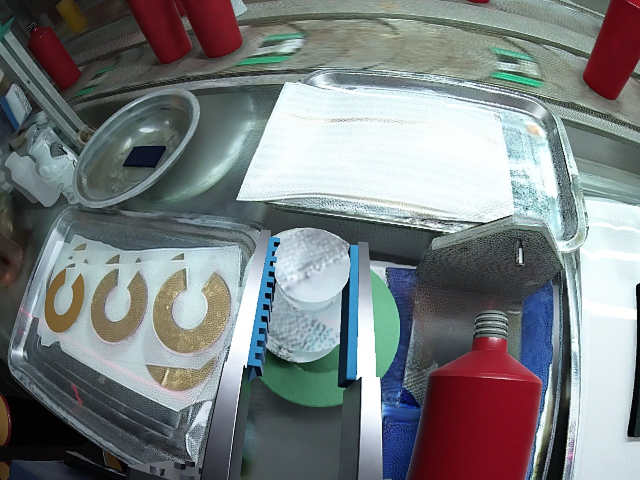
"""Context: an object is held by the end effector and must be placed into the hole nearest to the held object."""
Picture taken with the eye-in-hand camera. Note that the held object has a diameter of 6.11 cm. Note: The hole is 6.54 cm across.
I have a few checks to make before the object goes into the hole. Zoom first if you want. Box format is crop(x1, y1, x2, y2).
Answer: crop(130, 170, 440, 480)
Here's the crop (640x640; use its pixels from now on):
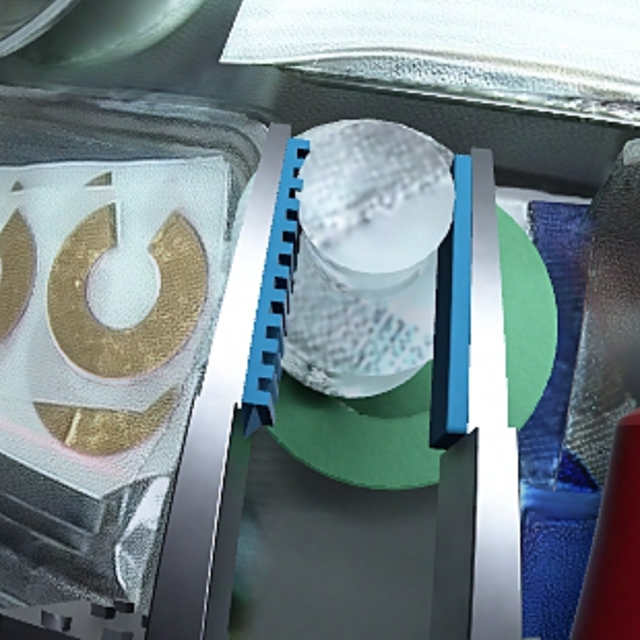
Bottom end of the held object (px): [352, 303]
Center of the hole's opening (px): [390, 323]
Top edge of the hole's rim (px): [390, 233]
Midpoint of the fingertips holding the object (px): [376, 167]

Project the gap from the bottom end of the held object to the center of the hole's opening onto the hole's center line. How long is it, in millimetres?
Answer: Can't tell exactly from nearly end-on: probably 0 to 20 mm. A side view would settle it.
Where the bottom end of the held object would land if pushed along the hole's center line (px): [360, 312]

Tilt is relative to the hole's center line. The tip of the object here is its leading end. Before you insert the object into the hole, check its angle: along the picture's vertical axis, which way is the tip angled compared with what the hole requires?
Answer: Up

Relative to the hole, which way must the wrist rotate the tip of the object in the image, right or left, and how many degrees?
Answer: Right, 13 degrees

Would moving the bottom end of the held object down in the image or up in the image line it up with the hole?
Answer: Down

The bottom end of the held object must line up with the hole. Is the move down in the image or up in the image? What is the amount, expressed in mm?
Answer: 4 mm down

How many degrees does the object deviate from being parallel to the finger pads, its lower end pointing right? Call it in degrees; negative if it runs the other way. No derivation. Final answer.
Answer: 0
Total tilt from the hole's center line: 14°
